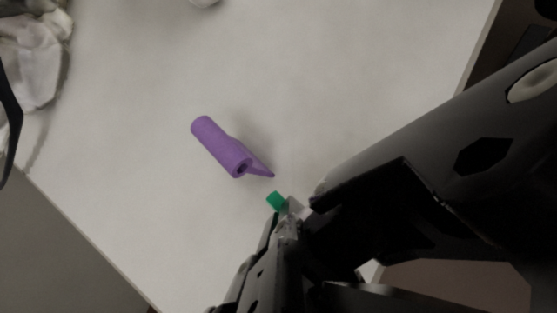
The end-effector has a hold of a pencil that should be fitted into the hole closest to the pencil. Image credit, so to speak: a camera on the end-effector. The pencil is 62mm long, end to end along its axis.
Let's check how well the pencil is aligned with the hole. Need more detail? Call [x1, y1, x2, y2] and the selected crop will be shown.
[200, 130, 300, 230]
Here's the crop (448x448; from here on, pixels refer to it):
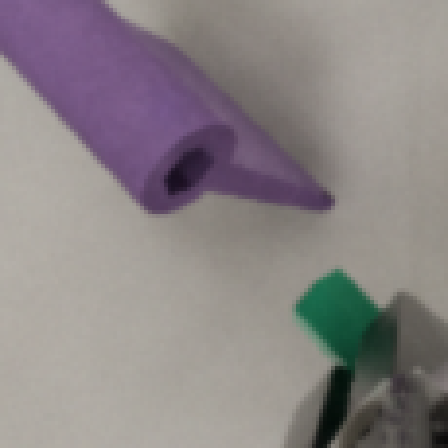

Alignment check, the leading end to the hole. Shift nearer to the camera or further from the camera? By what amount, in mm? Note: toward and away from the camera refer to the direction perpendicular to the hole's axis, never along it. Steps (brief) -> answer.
Leading end at [314, 292], hole at [190, 170]
Gap along the axis ≈ 27.2 mm
Pushed straight in, it lands at [172, 145]
Its miss has a component of 30.0 px nearer to the camera
Scale that way ≈ 3.74 px/mm
Offset = 30.0 / 3.74 = 8.0 mm
Answer: Further, 8.0 mm

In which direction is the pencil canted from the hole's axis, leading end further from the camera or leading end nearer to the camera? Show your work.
If it were straight, the pencil would be seen about 71° from end-on
It's seen about 77° from end-on
Its back end leans 77 - 71 = 6° further from the camera, so its leading end points nearer to the camera
Answer: Nearer
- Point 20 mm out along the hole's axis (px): [287, 271]
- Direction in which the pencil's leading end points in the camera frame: [-0.69, -0.65, 0.31]
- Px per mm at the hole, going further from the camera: 3.6
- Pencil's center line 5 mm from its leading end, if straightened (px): [343, 322]
